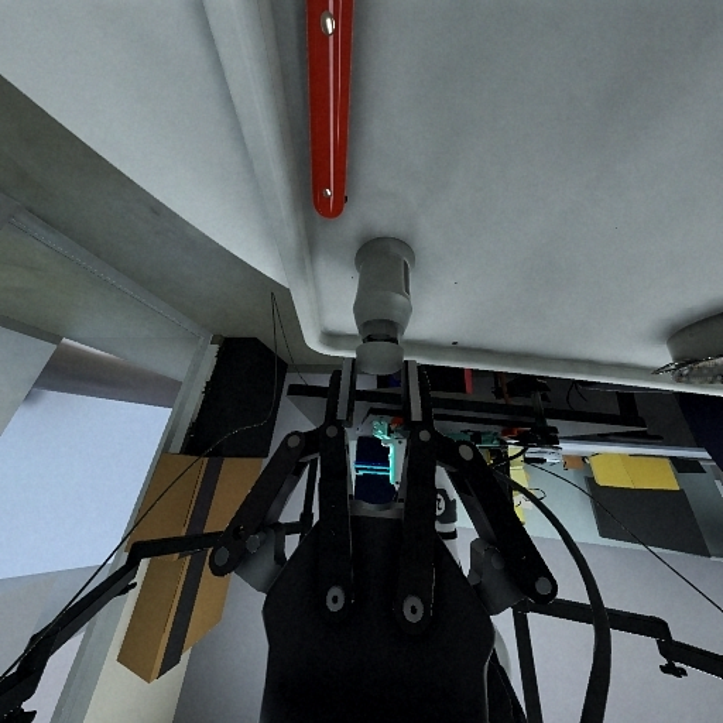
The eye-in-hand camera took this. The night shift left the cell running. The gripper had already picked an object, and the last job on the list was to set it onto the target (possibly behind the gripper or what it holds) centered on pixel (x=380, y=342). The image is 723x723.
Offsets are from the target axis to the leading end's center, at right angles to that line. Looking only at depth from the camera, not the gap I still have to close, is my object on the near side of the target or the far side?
It's on the near side.
